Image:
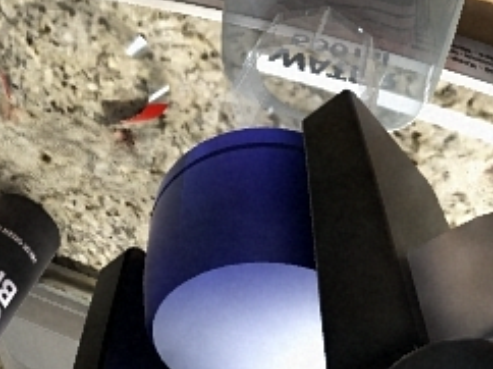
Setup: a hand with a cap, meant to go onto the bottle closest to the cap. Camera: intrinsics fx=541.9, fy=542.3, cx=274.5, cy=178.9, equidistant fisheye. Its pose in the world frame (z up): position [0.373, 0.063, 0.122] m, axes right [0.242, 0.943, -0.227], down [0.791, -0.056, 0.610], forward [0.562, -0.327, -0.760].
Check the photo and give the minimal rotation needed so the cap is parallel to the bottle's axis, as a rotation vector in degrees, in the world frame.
[14, 1, 0]

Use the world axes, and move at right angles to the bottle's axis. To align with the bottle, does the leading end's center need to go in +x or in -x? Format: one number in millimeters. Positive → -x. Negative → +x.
3.5

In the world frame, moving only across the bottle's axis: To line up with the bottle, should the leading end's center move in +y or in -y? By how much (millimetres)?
1.1 mm +y

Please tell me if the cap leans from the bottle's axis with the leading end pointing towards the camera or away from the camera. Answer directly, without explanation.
away

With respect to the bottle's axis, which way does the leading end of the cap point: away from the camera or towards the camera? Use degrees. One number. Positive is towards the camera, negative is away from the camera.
-8

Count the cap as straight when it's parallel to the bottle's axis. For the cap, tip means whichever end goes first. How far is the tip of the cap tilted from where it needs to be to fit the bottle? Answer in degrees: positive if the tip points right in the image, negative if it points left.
-12°

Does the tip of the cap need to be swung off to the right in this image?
Yes.

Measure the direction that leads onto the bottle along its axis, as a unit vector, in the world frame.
[0.00, 0.00, -1.00]

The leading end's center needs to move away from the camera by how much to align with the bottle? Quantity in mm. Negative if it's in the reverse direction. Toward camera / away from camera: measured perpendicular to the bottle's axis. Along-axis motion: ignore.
-3.6

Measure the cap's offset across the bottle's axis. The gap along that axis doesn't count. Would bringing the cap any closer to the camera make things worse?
No
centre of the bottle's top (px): [300, 109]
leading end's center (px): [264, 222]
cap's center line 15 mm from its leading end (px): [263, 301]
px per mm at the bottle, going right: 5.8
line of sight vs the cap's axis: 39 degrees
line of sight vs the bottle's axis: 33 degrees
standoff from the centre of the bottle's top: 25.1 mm
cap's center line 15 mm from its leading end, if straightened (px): [234, 304]
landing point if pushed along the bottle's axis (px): [298, 127]
